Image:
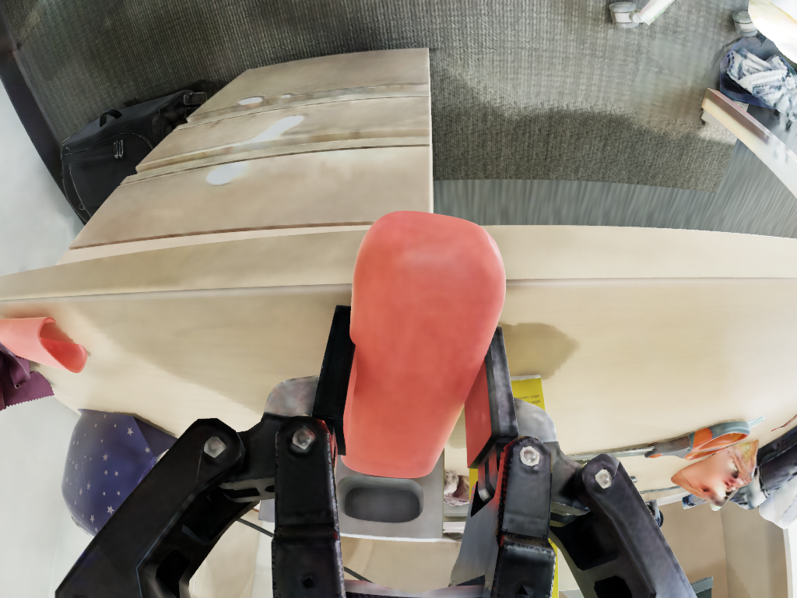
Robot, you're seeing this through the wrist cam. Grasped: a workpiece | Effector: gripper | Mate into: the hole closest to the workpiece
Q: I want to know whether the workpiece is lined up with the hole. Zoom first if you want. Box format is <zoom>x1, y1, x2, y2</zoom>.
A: <zoom>110, 130, 550, 570</zoom>
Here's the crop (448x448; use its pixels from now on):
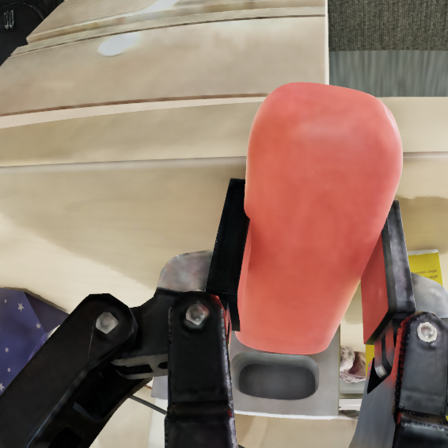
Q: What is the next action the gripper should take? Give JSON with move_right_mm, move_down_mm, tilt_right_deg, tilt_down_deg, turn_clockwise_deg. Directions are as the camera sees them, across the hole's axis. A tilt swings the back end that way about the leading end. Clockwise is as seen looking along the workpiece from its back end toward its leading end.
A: {"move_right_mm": -4.6, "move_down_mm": 17.8, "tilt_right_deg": -7, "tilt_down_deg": 8, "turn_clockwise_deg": 0}
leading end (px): (283, 331)
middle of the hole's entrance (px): (273, 376)
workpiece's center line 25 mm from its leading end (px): (289, 306)
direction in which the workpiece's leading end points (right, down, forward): [-0.12, 0.73, 0.67]
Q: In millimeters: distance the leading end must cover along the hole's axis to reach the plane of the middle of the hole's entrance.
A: Hard to tell from nearly end-on: roughly 14 to 34 mm. A side view would help.
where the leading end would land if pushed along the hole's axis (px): (284, 340)
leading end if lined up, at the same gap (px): (271, 370)
